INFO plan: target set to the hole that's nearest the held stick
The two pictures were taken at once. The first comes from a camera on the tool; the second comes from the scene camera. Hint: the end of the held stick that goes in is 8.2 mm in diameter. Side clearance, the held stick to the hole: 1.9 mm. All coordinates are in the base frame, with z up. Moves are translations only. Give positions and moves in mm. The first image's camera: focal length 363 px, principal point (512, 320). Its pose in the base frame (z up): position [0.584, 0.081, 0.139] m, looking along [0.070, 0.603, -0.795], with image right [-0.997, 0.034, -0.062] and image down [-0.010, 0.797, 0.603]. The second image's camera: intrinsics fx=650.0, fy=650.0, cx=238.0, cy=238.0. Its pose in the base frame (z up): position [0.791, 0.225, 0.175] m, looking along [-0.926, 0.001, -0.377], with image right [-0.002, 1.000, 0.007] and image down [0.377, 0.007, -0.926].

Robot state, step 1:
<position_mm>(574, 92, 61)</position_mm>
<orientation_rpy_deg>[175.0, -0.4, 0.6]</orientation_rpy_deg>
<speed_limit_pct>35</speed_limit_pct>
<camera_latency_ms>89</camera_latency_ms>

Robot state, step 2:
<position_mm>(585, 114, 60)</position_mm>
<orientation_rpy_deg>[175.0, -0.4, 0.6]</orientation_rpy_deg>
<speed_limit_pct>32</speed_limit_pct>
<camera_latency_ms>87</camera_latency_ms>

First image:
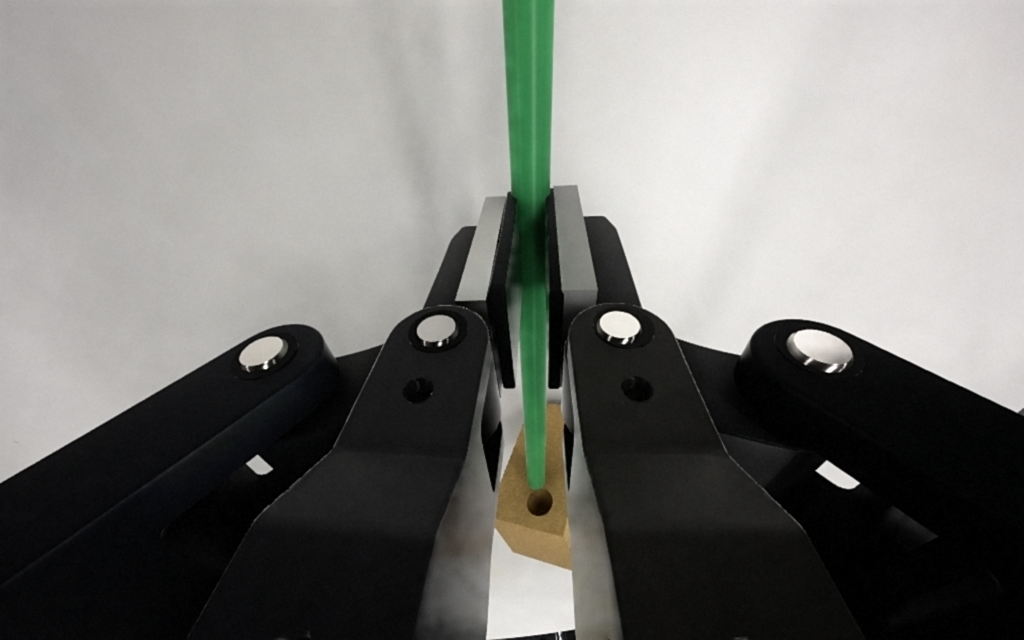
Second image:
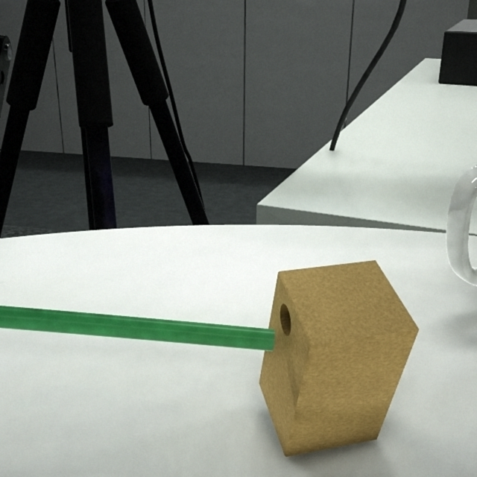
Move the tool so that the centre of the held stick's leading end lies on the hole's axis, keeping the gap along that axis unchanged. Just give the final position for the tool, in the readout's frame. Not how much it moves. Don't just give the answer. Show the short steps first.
Now at (585, 114, 60)
Move by (0, 0, 8)
x: 585 + 0 = 585
y: 114 + 0 = 114
z: 60 + 8 = 68
=> (585, 114, 68)
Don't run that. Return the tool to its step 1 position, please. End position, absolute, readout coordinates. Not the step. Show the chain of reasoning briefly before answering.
Now at (585, 114, 60)
Move by (-11, -22, 1)
x: 585 - 11 = 574
y: 114 - 22 = 92
z: 60 + 1 = 61
=> (574, 92, 61)
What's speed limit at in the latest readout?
32%
